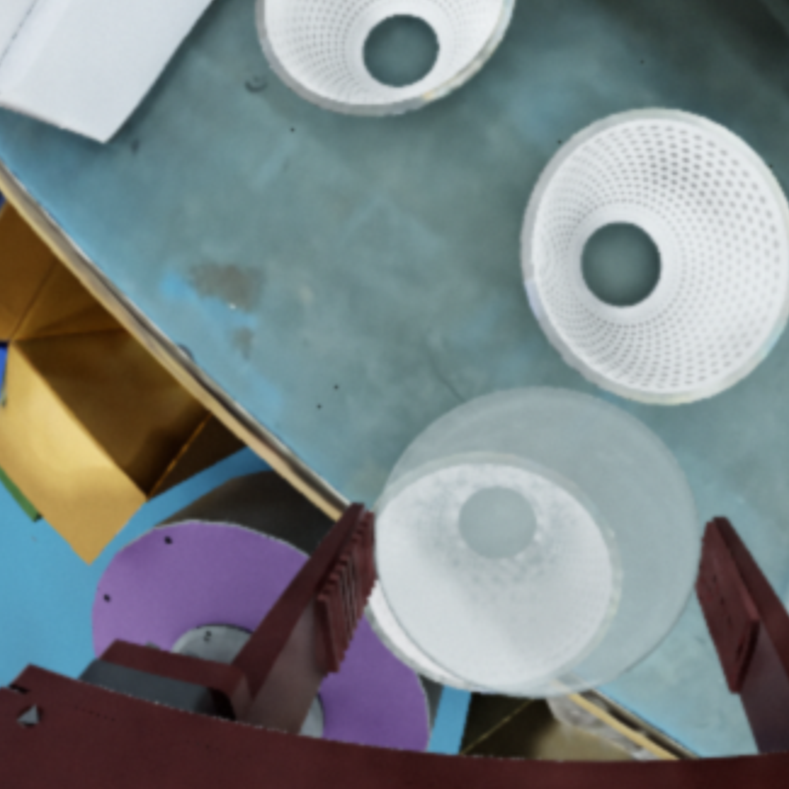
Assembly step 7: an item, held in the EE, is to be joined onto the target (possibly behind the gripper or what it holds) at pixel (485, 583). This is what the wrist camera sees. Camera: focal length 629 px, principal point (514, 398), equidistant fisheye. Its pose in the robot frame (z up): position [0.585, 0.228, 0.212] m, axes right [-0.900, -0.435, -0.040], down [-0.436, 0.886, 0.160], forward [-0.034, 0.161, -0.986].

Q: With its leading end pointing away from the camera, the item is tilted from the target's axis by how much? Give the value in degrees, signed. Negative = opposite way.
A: 6
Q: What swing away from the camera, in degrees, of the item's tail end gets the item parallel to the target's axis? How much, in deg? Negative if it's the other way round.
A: 6
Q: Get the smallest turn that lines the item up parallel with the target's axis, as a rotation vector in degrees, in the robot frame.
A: [-5, -2, 0]
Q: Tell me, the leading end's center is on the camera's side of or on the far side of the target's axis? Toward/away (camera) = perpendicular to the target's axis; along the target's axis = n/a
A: Camera's side
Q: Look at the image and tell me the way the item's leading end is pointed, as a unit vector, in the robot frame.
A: [-0.04, 0.09, -1.00]
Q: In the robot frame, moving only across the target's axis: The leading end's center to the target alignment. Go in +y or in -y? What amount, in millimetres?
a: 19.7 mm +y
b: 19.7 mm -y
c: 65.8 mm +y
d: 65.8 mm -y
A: a
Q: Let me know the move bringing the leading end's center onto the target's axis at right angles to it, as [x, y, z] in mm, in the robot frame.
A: [6.5, 19.7, 0.0]
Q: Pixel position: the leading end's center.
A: (537, 551)
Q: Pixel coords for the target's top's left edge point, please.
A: (352, 565)
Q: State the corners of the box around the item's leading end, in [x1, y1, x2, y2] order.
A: [376, 387, 699, 693]
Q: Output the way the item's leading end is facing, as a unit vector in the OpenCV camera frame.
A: [0.04, -0.06, 1.00]
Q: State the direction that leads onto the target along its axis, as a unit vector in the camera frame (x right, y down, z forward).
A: [0.04, -0.16, 0.99]
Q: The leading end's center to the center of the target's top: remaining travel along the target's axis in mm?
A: 10.8 mm
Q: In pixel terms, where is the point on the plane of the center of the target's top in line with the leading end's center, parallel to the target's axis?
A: (537, 536)
